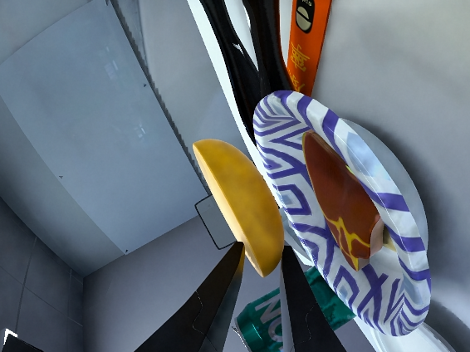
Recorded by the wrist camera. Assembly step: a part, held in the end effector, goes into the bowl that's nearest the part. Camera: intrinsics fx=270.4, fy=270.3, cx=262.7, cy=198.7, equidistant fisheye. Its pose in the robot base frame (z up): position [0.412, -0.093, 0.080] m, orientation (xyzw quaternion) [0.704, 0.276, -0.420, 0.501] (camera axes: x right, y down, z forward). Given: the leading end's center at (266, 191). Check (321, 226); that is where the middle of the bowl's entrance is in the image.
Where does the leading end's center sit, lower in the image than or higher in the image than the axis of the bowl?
higher
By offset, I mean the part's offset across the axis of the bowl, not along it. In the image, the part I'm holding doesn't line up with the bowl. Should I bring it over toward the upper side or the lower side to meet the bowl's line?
lower
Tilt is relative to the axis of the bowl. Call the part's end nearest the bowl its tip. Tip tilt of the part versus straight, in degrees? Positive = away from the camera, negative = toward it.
+3.7°
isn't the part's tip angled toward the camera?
no
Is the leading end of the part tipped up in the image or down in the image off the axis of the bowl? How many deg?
down, 0.4 deg
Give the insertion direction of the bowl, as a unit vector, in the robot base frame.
[0.00, 0.00, -1.00]
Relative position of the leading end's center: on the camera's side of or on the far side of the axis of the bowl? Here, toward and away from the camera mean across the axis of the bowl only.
camera's side
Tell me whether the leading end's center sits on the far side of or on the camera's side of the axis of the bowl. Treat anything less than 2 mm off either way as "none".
camera's side
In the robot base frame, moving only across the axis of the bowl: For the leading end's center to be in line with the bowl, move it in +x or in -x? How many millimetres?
+x, 26.5 mm
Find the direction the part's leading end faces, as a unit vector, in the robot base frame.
[-0.01, -0.06, -1.00]
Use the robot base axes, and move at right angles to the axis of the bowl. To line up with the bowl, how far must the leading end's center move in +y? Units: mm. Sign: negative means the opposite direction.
-19.5
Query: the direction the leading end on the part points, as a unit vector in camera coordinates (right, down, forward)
[0.86, -0.46, 0.21]
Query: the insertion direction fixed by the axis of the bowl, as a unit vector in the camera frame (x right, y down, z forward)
[0.87, -0.47, 0.14]
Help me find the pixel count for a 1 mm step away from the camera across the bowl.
0.5
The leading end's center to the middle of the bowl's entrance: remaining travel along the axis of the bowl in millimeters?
19.7 mm
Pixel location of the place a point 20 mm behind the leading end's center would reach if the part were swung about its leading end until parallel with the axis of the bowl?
(230, 211)
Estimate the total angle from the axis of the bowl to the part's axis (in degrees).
3.7 deg
